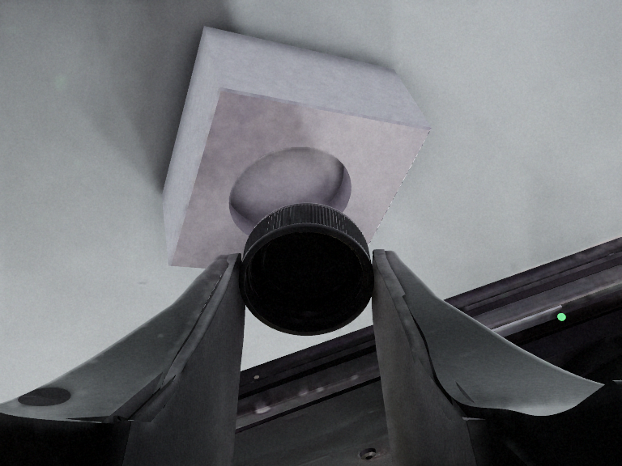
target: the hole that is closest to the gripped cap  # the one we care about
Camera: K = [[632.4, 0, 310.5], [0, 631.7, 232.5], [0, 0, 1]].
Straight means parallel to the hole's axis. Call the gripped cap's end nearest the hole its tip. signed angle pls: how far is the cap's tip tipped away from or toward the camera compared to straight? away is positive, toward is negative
+15°
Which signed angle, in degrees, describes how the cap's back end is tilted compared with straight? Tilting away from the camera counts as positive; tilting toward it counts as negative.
-15°
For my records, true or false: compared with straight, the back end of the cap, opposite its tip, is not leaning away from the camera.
True
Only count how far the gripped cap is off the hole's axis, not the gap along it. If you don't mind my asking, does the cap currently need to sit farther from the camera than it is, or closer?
closer
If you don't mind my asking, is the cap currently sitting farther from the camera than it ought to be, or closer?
farther
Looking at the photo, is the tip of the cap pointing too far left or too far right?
It's pointing too far right.
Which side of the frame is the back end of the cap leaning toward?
Left
